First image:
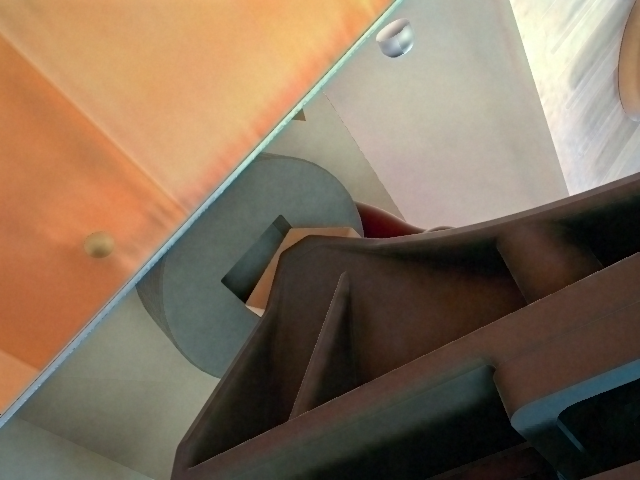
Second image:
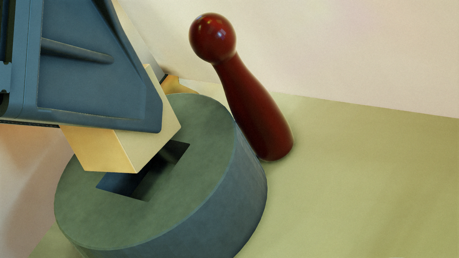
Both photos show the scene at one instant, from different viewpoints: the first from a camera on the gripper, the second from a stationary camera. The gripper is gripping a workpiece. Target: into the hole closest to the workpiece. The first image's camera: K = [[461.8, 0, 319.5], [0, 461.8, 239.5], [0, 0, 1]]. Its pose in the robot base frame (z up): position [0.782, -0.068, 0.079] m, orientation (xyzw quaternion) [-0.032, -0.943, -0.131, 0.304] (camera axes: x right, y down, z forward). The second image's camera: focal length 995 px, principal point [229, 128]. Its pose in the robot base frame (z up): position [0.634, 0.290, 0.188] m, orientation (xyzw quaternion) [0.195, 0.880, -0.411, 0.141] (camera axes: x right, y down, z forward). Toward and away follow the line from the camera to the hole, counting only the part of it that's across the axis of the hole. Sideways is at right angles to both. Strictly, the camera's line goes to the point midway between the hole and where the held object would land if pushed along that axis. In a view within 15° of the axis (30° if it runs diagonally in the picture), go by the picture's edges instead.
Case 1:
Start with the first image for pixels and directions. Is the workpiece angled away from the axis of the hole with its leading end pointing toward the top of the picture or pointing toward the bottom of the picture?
down

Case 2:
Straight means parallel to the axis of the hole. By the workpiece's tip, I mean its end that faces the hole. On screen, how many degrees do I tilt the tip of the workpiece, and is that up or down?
12°, up

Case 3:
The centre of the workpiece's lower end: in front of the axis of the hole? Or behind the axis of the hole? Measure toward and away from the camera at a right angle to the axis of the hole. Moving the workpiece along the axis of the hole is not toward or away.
behind

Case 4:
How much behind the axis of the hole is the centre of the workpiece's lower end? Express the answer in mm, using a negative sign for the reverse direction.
2.6
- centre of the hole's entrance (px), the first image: [277, 274]
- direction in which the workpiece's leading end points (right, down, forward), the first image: [-0.63, -0.01, 0.78]
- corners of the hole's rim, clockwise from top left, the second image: [137, 132], [190, 143], [148, 202], [94, 187]
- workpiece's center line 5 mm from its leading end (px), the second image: [127, 138]
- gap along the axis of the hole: 11.3 mm
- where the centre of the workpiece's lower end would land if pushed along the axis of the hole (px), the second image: [146, 168]
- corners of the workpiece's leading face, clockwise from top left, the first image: [290, 227], [345, 277], [306, 350], [243, 305]
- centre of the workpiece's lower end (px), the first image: [298, 290]
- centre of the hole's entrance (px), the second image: [142, 166]
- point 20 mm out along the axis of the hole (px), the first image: [310, 292]

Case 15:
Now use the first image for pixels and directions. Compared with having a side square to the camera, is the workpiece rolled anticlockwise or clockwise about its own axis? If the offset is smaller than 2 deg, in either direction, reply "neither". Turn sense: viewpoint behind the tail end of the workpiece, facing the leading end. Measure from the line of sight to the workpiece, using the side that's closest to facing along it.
clockwise
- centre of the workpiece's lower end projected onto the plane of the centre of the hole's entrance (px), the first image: [281, 279]
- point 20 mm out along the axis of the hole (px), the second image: [118, 132]

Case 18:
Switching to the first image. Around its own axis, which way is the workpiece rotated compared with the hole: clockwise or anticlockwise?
anticlockwise
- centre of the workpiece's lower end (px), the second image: [133, 149]
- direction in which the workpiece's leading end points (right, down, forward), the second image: [0.38, 0.81, 0.45]
